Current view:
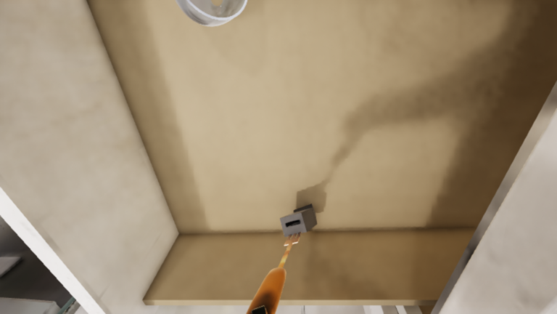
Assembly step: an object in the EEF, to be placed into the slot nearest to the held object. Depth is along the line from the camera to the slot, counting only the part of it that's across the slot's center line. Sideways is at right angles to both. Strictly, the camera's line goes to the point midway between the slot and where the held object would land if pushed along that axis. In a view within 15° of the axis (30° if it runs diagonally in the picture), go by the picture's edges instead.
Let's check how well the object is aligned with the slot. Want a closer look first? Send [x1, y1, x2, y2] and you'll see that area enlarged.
[250, 190, 350, 290]
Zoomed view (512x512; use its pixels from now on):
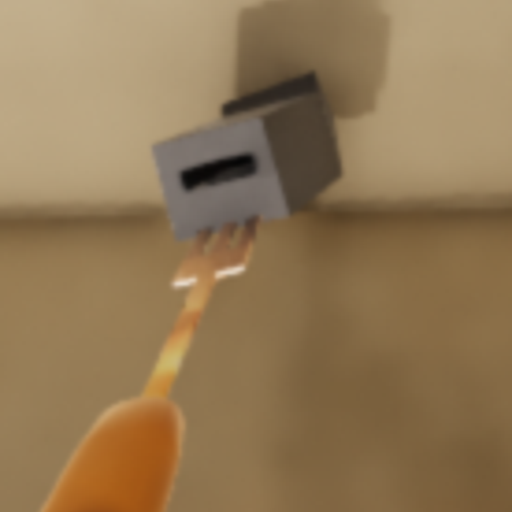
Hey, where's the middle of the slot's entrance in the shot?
(217, 172)
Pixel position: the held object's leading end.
(230, 223)
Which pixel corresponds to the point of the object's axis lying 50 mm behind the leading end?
(181, 338)
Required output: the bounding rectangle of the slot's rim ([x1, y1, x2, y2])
[181, 153, 255, 190]
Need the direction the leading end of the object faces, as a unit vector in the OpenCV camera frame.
[0.26, -0.08, 0.96]
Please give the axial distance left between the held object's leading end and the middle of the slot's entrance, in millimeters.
12.8 mm
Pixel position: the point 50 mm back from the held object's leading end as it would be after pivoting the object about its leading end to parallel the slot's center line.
(145, 281)
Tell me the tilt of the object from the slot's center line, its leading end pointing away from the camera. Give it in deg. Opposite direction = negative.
+1
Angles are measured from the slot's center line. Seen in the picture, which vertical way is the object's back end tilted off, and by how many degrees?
Down, 14°
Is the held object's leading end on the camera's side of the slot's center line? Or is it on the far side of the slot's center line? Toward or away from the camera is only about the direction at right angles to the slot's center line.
camera's side
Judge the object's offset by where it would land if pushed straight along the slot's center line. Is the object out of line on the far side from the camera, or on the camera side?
On the camera side, 1.7 mm.
